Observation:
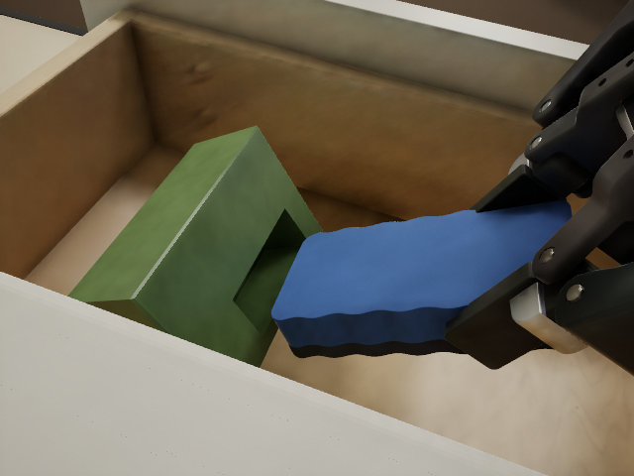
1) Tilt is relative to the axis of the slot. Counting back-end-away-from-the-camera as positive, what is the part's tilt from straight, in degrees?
7 degrees

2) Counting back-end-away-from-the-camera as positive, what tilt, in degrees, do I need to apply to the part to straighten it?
-7 degrees

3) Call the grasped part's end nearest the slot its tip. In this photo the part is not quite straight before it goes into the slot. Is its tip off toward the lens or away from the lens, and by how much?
Toward the lens, 7°

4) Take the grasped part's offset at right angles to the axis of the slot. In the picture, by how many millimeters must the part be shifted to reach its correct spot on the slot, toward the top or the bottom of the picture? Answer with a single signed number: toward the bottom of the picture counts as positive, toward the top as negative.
-10.7 mm

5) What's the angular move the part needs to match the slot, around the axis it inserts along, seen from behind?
4 degrees counterclockwise

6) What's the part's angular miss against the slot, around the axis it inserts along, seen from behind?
4 degrees clockwise

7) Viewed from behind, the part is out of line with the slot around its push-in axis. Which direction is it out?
Clockwise
